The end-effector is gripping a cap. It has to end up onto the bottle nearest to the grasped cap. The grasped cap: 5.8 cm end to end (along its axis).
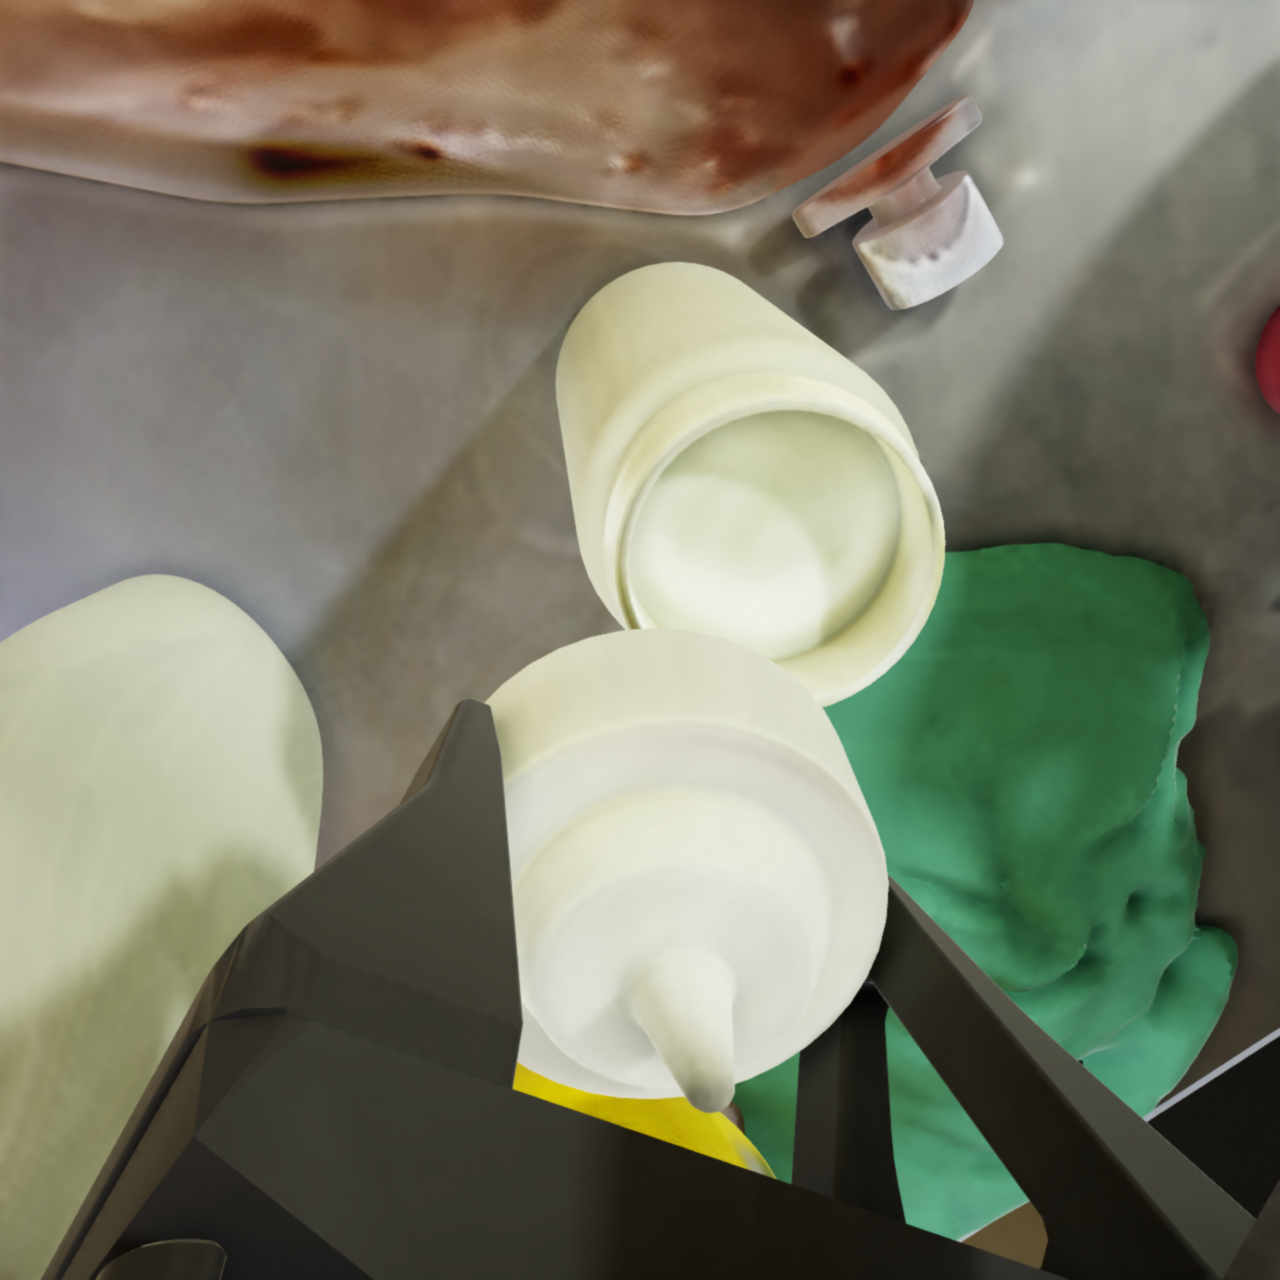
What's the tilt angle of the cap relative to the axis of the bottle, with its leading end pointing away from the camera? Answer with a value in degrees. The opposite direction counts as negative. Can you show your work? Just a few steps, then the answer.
If it were straight, the cap would be seen about 28° from end-on
It's seen about 32° from end-on
Its back end leans 32 - 28 = 4° farther from the camera, so its leading end points closer to the camera
=> -4
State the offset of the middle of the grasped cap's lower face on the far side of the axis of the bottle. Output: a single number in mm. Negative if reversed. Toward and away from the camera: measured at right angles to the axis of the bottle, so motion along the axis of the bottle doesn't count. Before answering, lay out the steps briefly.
Leading end at [646, 816], bottle at [781, 563]
Gap along the axis ≈ 32.1 mm
Pushed straight on, it lands at [627, 717]
Its miss has a component of 92.1 px farther from the camera
Scale that way ≈ 6.17 px/mm
Offset = 92.1 / 6.17 = 14.9 mm
=> 14.9
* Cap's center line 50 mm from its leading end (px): [695, 1082]
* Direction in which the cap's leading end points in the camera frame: [-0.09, -0.41, 0.91]
